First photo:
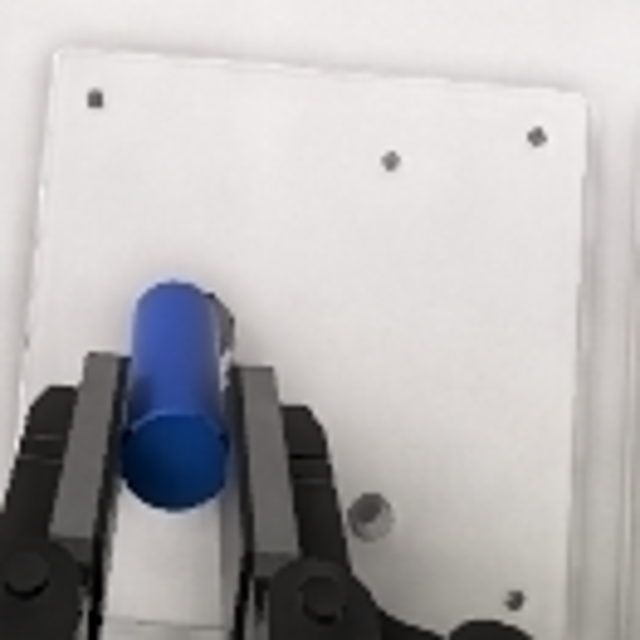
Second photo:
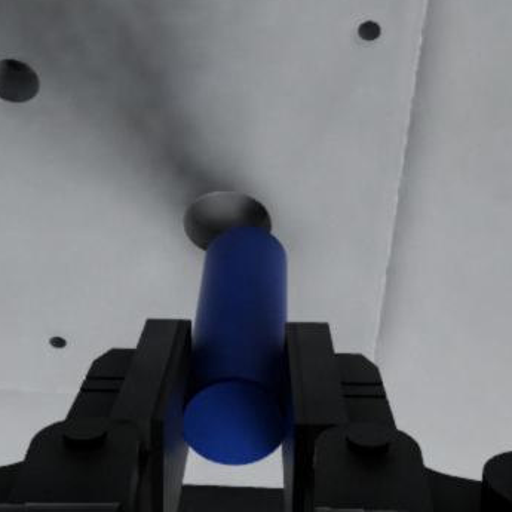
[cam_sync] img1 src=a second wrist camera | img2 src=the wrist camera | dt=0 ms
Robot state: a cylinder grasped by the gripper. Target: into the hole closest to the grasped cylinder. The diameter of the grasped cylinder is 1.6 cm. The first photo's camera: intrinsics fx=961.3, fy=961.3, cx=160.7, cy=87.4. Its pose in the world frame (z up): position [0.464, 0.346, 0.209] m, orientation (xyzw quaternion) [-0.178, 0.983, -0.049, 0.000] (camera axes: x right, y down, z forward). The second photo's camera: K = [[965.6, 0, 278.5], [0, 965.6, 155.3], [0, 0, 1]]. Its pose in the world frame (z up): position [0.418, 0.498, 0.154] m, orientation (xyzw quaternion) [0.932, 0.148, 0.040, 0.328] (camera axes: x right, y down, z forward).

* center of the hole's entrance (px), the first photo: [192, 334]
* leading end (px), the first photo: [174, 319]
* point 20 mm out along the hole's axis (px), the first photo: [198, 352]
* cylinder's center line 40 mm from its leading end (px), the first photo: [174, 428]
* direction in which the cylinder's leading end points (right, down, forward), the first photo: [0.01, -0.18, 0.98]
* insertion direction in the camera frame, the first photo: [-0.02, 0.10, 1.00]
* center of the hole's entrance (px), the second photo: [227, 225]
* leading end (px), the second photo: [245, 261]
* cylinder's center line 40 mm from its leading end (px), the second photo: [236, 387]
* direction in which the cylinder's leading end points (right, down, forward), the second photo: [0.01, -0.39, 0.92]
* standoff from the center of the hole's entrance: 6.4 mm
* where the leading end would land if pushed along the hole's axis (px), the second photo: [247, 238]
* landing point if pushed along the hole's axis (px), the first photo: [173, 314]
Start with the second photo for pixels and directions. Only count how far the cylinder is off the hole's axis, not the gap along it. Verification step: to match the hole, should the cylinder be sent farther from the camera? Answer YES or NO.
NO
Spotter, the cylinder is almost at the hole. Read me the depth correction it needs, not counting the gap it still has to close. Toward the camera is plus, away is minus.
+3.3 mm
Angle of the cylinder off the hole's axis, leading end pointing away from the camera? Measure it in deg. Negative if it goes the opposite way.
+16
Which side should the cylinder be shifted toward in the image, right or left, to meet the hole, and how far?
Left, 4.3 mm
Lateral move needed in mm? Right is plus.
-4.3 mm
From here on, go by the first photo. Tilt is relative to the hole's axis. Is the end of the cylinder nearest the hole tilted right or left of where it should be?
right
